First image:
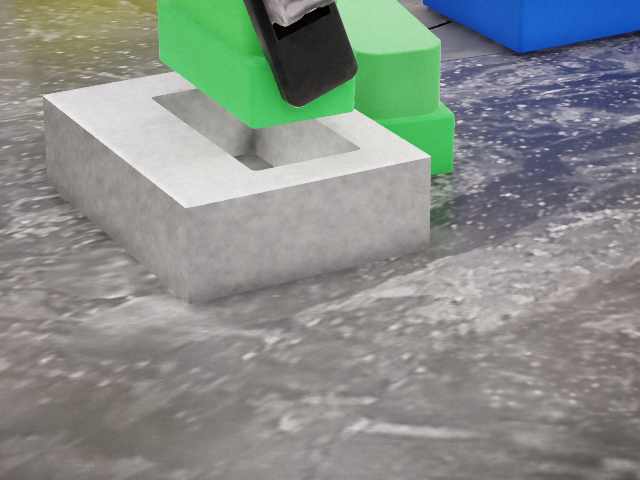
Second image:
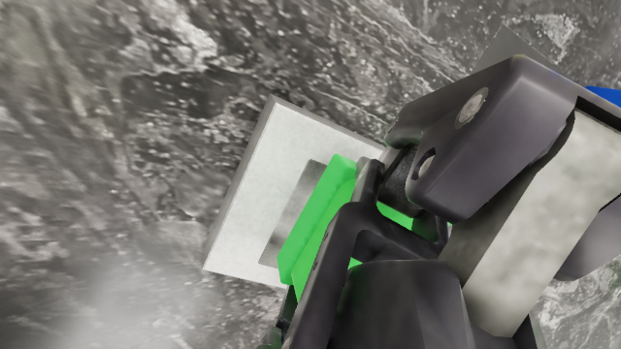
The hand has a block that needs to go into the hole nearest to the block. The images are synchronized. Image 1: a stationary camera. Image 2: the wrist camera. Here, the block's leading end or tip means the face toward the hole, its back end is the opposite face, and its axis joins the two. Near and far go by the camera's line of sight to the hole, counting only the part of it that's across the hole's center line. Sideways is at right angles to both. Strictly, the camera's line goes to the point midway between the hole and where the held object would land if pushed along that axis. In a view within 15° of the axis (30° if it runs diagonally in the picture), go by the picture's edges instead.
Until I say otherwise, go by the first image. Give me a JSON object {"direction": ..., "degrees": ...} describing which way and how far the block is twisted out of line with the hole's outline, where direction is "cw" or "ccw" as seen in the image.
{"direction": "cw", "degrees": 2}
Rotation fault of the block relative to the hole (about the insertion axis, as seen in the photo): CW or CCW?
CW
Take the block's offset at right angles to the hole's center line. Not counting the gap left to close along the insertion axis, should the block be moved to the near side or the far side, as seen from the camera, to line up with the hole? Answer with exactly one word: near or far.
near
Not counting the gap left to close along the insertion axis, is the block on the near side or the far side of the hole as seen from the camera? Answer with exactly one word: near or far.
far
